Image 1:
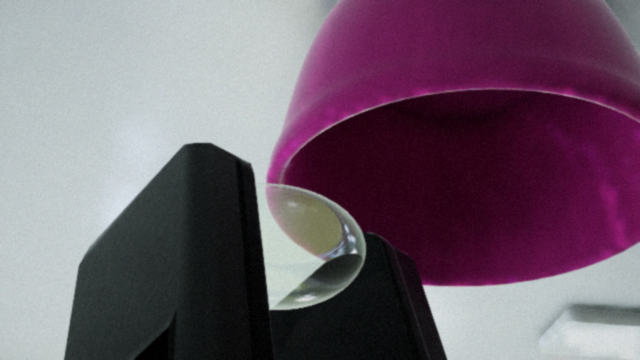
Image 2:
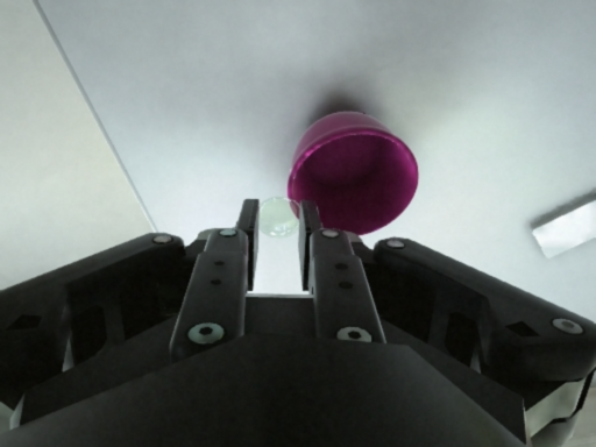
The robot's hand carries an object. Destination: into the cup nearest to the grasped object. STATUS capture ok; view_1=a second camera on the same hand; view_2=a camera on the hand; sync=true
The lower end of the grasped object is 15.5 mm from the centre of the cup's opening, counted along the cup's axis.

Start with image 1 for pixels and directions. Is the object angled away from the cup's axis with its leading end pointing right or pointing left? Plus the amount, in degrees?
1° left
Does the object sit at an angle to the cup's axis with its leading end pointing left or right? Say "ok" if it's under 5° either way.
ok
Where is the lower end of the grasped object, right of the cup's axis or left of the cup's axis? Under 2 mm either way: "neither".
Left
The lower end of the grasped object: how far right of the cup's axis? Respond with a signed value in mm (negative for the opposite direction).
-23
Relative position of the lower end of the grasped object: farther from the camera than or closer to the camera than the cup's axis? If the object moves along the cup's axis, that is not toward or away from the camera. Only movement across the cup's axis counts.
Closer
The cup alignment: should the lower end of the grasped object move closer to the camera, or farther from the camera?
Farther
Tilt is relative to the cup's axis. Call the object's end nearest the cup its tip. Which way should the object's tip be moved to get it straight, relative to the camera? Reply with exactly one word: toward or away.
toward
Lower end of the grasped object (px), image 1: [273, 227]
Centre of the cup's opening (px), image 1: [467, 209]
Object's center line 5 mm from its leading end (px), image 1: [269, 268]
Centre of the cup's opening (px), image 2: [353, 189]
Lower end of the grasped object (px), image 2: [279, 213]
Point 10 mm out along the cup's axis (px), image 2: [357, 203]
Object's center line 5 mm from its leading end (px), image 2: [279, 220]
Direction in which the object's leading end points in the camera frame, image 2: [-0.03, -0.58, 0.81]
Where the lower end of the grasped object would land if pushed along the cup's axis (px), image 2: [277, 191]
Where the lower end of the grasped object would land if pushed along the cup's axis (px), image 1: [285, 109]
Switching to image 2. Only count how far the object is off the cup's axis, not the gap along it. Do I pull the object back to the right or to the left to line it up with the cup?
right
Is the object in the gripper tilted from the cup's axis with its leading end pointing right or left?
Right
